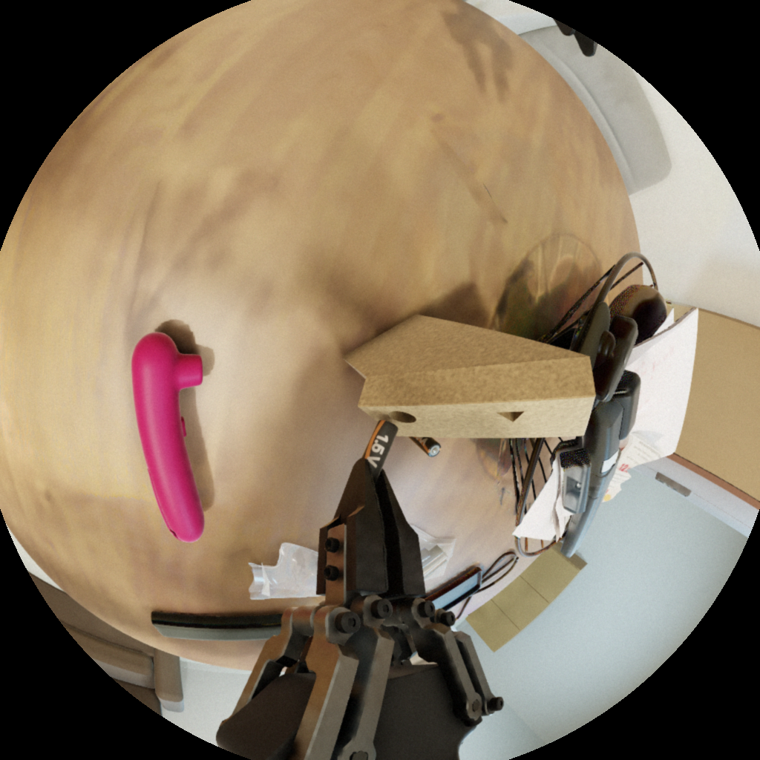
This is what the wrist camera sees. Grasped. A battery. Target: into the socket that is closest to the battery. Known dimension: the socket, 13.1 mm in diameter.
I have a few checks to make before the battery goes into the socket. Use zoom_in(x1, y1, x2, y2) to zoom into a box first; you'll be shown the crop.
zoom_in(340, 400, 440, 500)
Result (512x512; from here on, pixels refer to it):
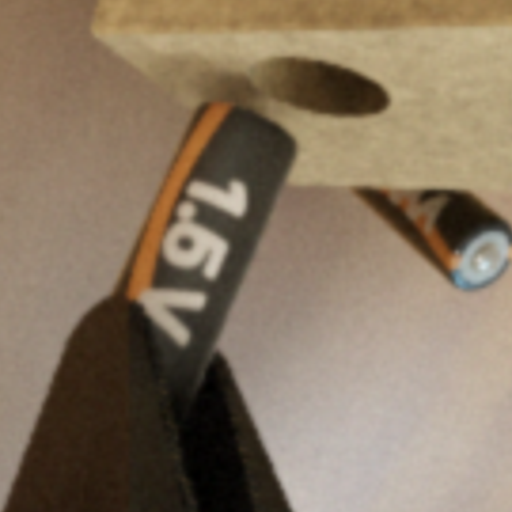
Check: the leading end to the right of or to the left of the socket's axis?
Left
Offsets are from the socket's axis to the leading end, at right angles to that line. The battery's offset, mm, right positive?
-5 mm
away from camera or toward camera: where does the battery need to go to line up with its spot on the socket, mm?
toward camera, 5 mm
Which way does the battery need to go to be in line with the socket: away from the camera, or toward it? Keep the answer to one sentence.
It needs to go toward the camera.
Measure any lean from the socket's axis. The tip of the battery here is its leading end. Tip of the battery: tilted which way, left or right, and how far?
8.8° to the right
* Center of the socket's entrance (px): [318, 88]
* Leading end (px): [249, 123]
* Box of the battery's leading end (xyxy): [197, 95, 302, 149]
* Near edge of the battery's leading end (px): [253, 105]
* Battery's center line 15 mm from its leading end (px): [186, 269]
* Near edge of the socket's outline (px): [326, 61]
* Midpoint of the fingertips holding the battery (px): [145, 308]
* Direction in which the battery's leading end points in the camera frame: [0.39, -0.81, 0.43]
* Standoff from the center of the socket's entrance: 3 mm
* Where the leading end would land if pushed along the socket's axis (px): [257, 94]
